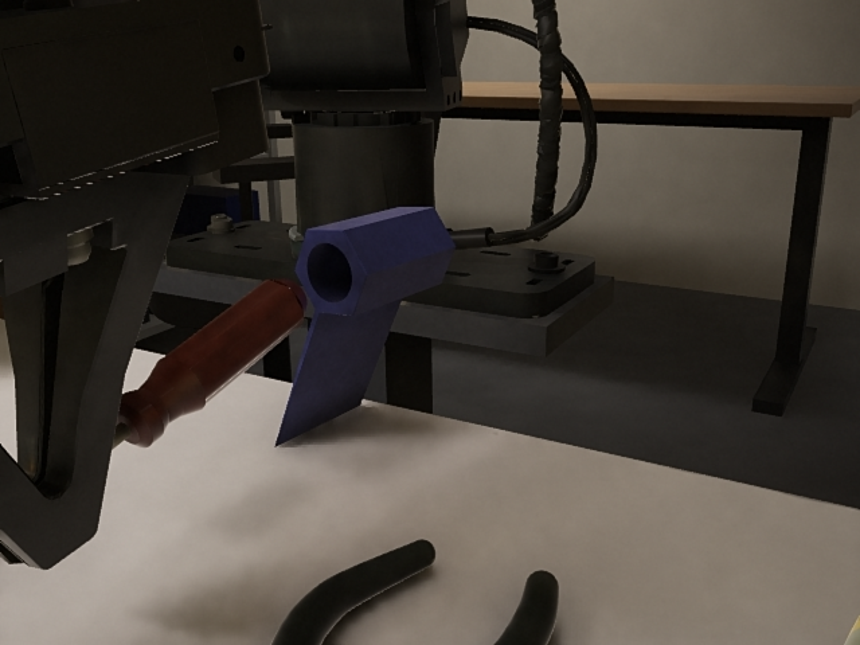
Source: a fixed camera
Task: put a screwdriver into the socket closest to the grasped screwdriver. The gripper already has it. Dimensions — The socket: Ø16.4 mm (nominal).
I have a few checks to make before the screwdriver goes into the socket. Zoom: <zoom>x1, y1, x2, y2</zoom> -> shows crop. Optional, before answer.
<zoom>110, 150, 420, 460</zoom>
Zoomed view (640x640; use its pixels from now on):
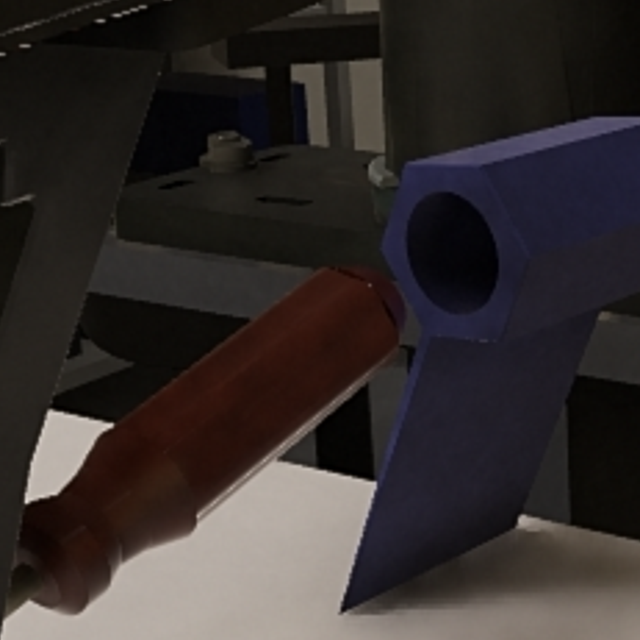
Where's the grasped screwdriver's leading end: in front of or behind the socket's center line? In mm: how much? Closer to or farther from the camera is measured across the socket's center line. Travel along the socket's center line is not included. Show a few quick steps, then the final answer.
Leading end at (378, 297), socket at (451, 253)
Gap along the axis ≈ 10.6 mm
Pushed straight in, it lands at (436, 278)
Its miss has a component of 21.3 px away from the viewer
Scale that way ≈ 5.32 px/mm
Offset = 21.3 / 5.32 = 4.0 mm
Answer: 4.0 mm behind
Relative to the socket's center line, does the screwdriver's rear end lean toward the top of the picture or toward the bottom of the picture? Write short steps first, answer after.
Leading end at (378, 297)
50 mm back along its center line: (99, 521)
If it were straight, that would be at (39, 405)
The difference has a component of 129.1 px toward the bottom of the picture
At about 9.43 px/mm, that's 129.1 / 9.43 = 13.7 mm
Its rear end leans asin(13.7 / 50) = 16° that way, so its leading end points toward the top of the picture
Answer: down
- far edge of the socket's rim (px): (410, 266)
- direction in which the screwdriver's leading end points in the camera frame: [0.49, -0.50, 0.72]
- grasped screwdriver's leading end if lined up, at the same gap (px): (393, 271)
